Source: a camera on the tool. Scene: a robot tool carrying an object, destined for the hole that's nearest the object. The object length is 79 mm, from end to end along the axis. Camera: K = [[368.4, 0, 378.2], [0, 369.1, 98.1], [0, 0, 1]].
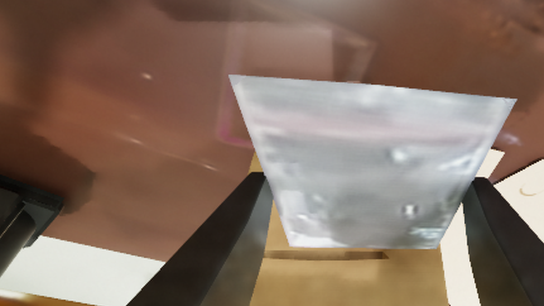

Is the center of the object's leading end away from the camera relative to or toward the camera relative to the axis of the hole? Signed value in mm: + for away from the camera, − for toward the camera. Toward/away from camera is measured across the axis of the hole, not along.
-6.8

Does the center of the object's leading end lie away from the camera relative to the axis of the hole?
No

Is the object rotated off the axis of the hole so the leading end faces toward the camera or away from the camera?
Away

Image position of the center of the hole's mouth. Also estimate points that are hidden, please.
(321, 255)

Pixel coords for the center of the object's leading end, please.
(363, 247)

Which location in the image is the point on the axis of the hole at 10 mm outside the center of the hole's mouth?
(319, 242)

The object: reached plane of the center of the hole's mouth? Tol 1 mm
No

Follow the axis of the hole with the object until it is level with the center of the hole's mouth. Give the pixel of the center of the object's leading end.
(363, 269)

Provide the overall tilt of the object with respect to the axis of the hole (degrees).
7°
